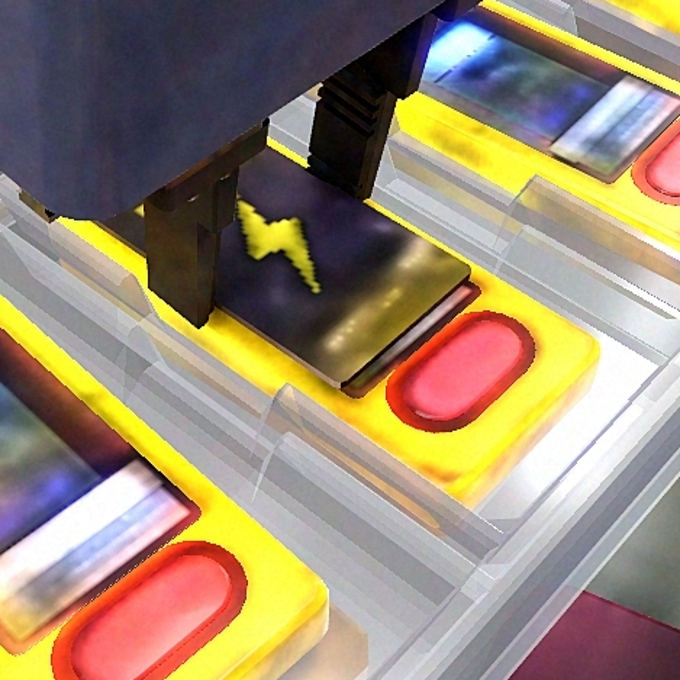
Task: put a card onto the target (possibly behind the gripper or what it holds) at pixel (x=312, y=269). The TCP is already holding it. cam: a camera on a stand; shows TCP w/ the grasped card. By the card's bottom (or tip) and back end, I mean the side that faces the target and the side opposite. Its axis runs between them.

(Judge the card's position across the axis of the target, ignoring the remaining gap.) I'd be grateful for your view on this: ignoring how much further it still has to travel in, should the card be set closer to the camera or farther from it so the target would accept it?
closer
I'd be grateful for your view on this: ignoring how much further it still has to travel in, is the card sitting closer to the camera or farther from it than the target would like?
farther
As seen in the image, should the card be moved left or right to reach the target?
Right
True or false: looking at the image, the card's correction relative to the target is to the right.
True
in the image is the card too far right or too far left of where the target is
too far left
